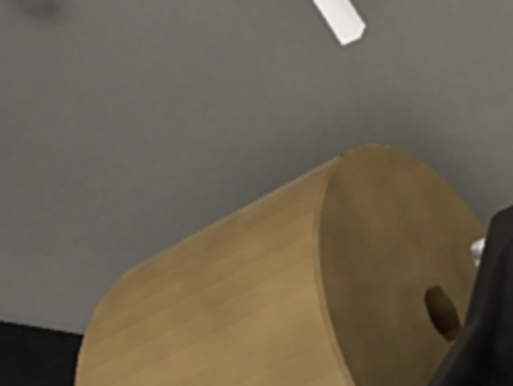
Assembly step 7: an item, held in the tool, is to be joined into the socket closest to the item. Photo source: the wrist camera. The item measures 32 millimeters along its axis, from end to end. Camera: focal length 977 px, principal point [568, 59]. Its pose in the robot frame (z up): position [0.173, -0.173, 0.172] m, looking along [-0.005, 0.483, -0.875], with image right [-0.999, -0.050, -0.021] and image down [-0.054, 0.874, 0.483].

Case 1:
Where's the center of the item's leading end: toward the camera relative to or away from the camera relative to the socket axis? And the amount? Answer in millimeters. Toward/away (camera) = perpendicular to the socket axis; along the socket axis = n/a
Away, 1.7 mm
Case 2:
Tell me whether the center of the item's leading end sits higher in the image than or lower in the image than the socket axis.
Higher
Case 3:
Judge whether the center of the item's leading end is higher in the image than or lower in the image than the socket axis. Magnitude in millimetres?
Higher, 5.1 mm
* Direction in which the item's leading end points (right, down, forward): [-0.87, 0.44, 0.23]
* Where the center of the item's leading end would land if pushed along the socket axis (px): [433, 277]
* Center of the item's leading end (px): [476, 256]
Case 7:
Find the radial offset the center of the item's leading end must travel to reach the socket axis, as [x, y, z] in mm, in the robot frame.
[-1.8, 2.7, 4.3]
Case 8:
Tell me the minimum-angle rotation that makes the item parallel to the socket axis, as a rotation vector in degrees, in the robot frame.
[-1, 1, 2]
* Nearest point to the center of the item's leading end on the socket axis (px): [486, 292]
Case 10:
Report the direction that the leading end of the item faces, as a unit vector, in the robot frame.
[0.84, 0.54, 0.03]
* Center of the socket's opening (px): [442, 313]
